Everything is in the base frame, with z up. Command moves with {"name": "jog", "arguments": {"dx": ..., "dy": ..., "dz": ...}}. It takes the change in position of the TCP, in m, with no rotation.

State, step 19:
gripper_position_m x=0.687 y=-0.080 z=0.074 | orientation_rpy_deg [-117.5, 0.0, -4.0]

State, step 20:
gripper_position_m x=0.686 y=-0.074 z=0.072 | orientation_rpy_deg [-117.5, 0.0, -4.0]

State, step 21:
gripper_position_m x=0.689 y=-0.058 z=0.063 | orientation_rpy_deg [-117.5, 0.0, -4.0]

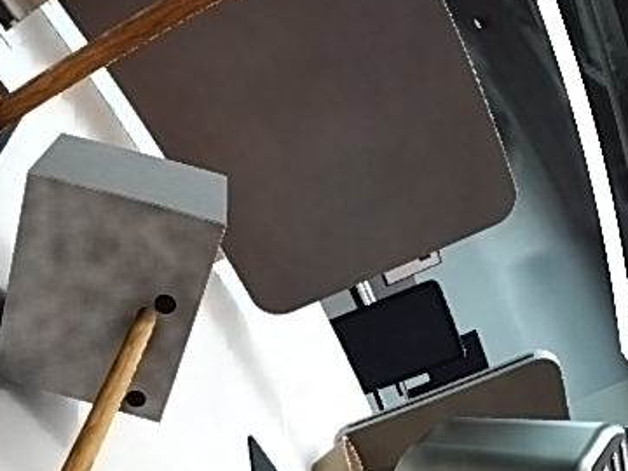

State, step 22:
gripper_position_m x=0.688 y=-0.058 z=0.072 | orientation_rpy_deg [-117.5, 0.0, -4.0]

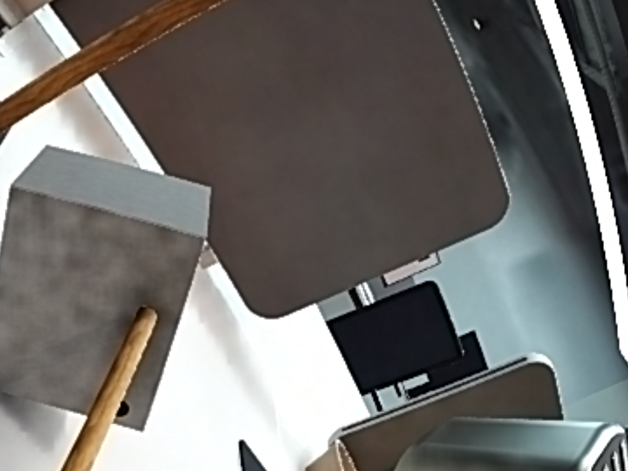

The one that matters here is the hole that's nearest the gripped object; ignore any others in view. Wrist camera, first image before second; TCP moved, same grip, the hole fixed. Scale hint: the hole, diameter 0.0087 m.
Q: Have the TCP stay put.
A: {"name": "jog", "arguments": {"dx": 0.000, "dy": 0.000, "dz": 0.000}}
